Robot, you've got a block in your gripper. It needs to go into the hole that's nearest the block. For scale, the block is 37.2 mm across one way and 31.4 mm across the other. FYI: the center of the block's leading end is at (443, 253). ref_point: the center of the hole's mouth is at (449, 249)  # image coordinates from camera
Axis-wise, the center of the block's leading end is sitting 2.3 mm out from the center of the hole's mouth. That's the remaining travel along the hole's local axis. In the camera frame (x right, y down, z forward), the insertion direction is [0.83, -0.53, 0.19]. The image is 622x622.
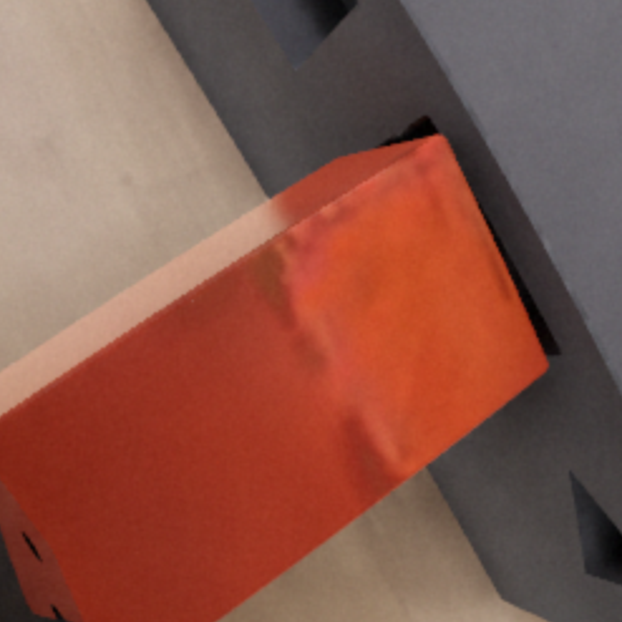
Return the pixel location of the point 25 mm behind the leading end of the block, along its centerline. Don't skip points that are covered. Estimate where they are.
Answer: (313, 342)
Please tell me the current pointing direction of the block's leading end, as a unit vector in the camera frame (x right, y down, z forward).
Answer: [0.80, -0.55, 0.25]
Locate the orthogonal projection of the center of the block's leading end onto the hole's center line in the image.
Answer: (437, 257)
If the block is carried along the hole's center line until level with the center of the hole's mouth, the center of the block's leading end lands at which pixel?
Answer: (455, 245)
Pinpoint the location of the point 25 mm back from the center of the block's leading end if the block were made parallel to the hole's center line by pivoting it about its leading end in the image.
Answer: (307, 339)
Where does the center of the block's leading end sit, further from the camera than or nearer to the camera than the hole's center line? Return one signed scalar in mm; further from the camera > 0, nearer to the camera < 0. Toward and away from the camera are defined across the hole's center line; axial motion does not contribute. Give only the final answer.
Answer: -2.6
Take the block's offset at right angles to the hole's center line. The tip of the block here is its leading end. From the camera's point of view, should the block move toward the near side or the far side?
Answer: Toward the far side.
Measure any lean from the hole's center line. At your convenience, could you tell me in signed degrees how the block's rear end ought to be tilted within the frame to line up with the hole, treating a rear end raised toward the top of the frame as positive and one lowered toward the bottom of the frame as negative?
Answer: +2°
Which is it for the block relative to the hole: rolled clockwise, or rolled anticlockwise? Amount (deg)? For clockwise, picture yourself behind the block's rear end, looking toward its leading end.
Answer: 9° clockwise
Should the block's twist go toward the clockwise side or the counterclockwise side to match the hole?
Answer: counterclockwise
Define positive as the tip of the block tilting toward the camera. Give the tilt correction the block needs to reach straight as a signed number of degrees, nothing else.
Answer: 4
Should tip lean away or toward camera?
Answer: toward
